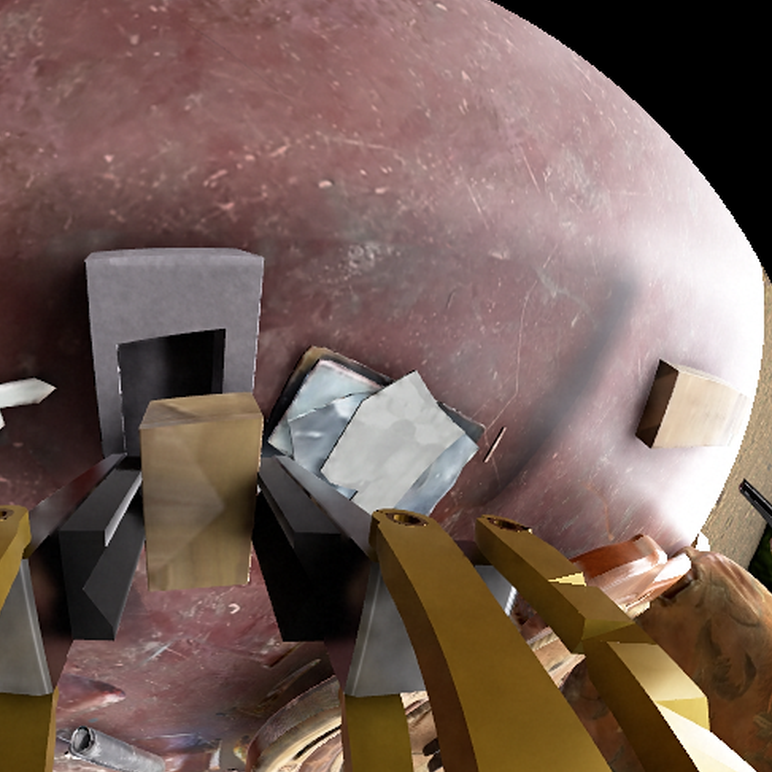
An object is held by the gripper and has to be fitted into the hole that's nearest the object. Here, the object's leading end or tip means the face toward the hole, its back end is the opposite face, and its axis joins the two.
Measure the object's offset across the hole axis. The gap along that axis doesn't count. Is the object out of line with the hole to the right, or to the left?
right
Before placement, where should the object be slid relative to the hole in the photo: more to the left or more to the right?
It should be slid more to the left.
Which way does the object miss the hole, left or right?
right
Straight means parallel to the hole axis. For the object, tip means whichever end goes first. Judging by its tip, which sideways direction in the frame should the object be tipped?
Left
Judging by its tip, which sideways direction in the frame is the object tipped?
Right
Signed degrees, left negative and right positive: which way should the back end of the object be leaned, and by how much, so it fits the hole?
+6.7°
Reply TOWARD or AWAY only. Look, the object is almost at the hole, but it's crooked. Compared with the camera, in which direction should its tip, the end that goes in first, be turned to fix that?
TOWARD
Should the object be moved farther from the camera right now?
No
